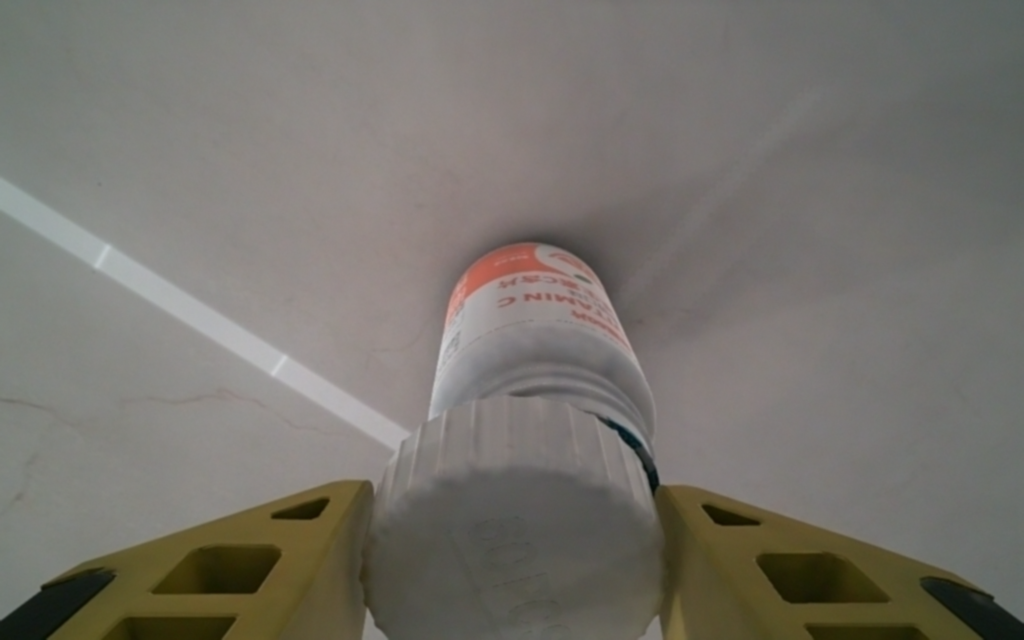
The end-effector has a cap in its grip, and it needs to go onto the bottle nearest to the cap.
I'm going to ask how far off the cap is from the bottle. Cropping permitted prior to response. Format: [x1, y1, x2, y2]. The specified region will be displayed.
[200, 140, 700, 640]
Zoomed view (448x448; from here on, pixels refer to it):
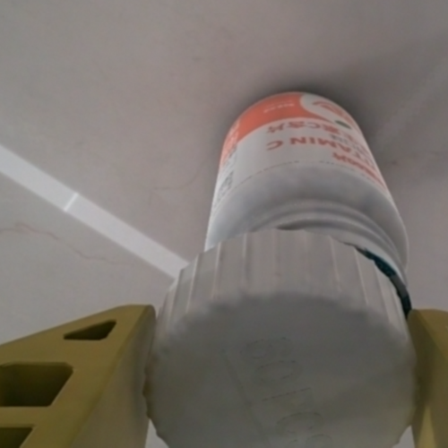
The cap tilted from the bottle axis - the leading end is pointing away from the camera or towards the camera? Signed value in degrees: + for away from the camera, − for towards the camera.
-1
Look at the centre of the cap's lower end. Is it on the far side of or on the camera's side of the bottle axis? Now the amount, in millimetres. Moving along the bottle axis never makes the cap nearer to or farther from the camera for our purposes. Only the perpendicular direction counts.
camera's side, 2.2 mm
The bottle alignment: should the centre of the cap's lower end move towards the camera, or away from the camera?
away
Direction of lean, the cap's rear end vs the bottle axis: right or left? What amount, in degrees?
left, 1°
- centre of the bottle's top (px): [315, 326]
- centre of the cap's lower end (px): [280, 331]
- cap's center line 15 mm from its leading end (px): [282, 401]
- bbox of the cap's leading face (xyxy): [158, 227, 401, 419]
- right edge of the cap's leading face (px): [402, 323]
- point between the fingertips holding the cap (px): [281, 323]
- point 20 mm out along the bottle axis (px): [326, 417]
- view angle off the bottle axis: 40°
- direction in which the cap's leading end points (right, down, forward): [-0.02, -0.42, 0.91]
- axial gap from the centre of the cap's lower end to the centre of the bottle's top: 3.3 mm
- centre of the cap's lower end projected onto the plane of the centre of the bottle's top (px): [280, 319]
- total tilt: 1°
